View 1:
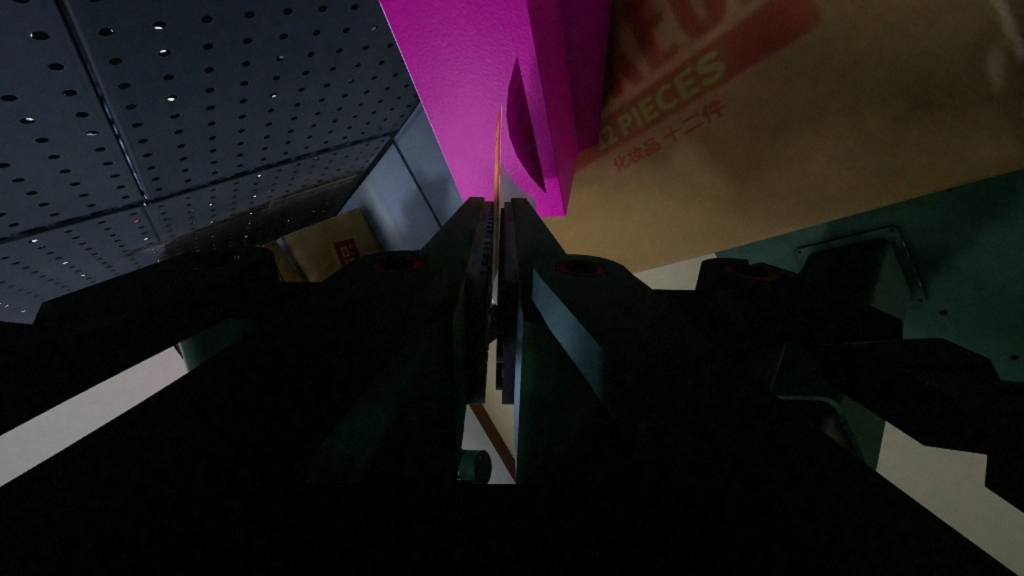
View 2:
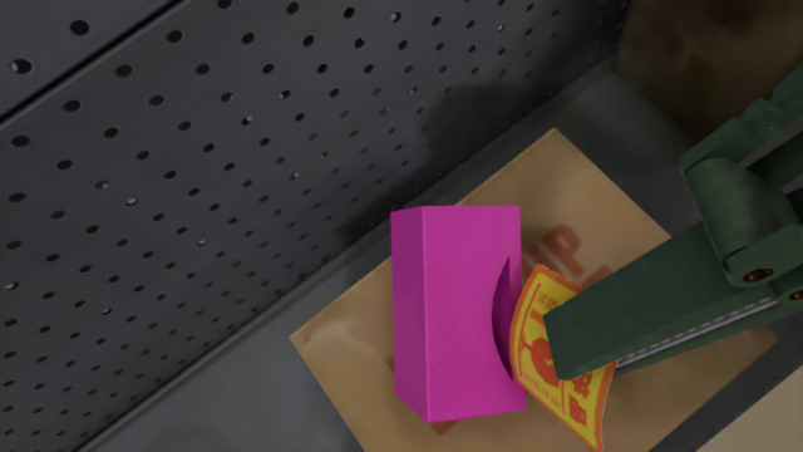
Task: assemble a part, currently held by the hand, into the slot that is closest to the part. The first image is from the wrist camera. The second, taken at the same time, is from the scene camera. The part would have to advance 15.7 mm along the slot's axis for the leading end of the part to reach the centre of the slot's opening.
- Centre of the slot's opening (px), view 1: [521, 135]
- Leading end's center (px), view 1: [511, 161]
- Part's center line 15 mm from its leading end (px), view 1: [510, 198]
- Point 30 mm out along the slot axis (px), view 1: [503, 188]
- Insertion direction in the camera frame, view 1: [0.22, -0.79, 0.57]
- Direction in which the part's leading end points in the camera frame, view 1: [0.01, -0.94, 0.34]
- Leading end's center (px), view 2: [518, 323]
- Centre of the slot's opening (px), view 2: [501, 319]
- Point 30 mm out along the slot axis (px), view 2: [538, 329]
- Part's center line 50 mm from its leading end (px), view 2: [609, 391]
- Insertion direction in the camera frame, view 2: [-0.30, 0.03, 0.95]
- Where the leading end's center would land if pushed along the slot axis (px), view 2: [500, 318]
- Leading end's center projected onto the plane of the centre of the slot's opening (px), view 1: [520, 135]
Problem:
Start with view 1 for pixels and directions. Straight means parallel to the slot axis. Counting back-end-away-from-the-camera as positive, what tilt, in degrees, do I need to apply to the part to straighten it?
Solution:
-13 degrees
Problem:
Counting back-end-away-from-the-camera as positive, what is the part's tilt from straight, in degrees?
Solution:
13 degrees
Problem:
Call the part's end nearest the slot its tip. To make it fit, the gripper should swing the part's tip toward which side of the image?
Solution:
Right
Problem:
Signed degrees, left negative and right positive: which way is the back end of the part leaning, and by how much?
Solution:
+16°
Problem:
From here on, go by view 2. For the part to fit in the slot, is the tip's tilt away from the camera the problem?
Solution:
No
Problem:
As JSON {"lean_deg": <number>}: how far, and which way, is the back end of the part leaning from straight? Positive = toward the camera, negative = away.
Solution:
{"lean_deg": -13}
